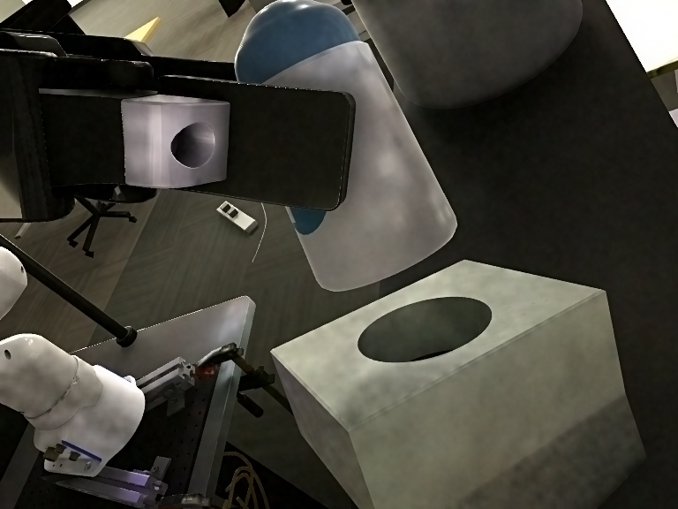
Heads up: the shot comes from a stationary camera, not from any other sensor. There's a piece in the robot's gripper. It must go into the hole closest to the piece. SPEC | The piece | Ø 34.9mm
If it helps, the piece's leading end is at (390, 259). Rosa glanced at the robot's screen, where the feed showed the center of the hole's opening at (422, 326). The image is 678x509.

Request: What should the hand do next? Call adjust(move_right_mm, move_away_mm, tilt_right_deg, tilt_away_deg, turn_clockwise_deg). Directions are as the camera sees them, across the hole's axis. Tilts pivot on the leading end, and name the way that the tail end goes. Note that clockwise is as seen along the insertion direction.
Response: adjust(3.0, 10.9, 8, -4, 0)
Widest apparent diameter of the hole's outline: 137 px
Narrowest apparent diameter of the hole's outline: 57 px
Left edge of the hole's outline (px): (357, 344)
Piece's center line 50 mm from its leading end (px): (294, 53)
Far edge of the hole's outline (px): (415, 302)
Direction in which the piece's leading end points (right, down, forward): [0.43, 0.89, 0.18]
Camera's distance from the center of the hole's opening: 14.6 cm
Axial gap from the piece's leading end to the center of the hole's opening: 23 mm
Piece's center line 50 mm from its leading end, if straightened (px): (324, 39)
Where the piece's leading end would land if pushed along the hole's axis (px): (416, 347)
